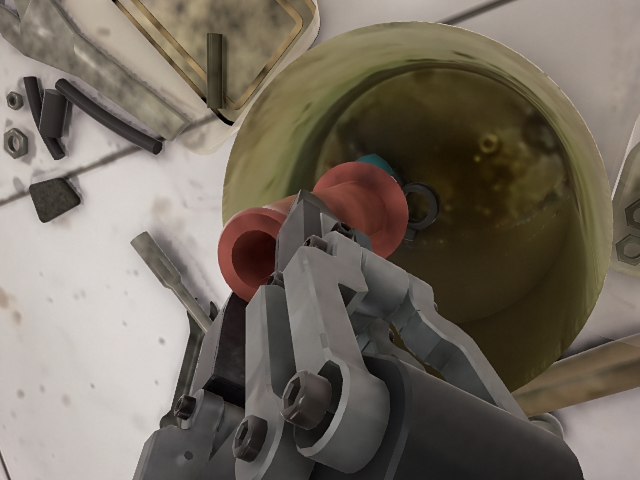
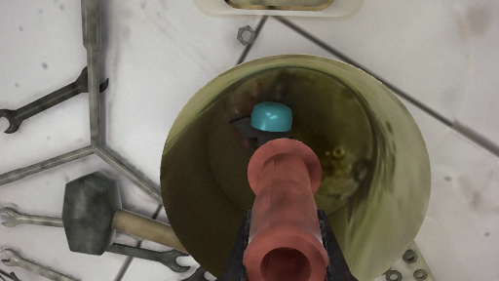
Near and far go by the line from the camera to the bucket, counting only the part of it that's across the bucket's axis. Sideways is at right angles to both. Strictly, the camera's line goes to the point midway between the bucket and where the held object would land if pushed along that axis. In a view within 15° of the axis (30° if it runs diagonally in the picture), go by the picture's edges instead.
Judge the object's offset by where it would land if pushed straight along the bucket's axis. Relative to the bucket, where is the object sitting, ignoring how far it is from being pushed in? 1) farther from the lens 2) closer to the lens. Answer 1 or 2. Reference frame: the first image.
1
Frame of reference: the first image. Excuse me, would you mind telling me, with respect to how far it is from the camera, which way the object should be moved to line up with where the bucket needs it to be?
Nearer the camera
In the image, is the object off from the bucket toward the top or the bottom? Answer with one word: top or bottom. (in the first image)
top
